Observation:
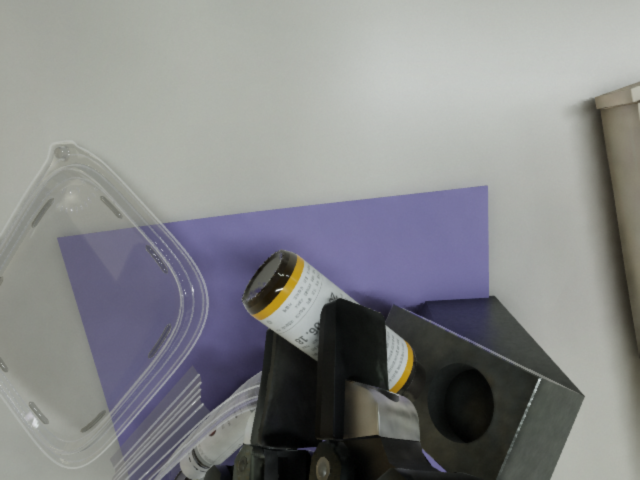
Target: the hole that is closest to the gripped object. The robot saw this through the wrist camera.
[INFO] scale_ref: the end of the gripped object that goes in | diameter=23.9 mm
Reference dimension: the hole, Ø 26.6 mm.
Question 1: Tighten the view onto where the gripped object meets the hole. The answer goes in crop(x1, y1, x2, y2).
crop(210, 100, 590, 480)
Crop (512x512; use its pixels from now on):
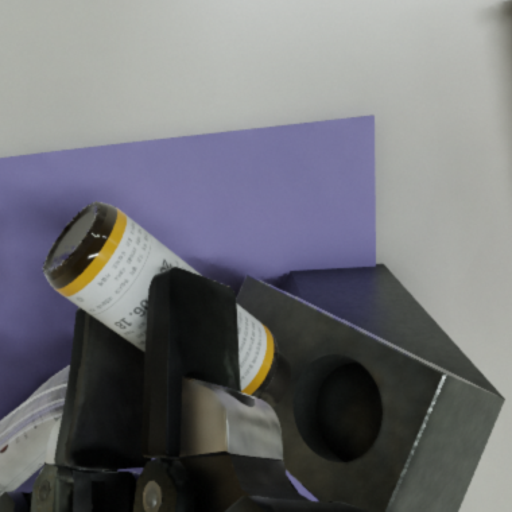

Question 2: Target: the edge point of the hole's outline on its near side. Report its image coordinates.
[382, 420]

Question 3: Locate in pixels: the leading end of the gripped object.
[264, 380]

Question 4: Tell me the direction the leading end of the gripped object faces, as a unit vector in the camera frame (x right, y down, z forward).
[0.73, 0.61, 0.32]

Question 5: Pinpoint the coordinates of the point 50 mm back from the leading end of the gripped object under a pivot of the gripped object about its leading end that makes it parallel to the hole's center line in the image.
[121, 338]

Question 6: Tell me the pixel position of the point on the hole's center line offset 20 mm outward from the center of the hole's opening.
[286, 391]

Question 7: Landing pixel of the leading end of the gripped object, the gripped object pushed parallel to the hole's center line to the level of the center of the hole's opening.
[289, 388]

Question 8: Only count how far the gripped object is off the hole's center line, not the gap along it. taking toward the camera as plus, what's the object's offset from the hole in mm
-15.0 mm

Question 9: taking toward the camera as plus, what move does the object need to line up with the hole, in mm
+15.0 mm

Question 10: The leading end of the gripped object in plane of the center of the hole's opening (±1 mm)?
No

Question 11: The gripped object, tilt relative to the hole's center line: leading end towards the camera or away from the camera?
Towards

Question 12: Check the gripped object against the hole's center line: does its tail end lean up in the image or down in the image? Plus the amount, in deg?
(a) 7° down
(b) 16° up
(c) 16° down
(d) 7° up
b

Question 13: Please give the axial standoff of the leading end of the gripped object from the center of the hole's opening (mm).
11.2 mm

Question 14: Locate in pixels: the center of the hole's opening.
[334, 405]
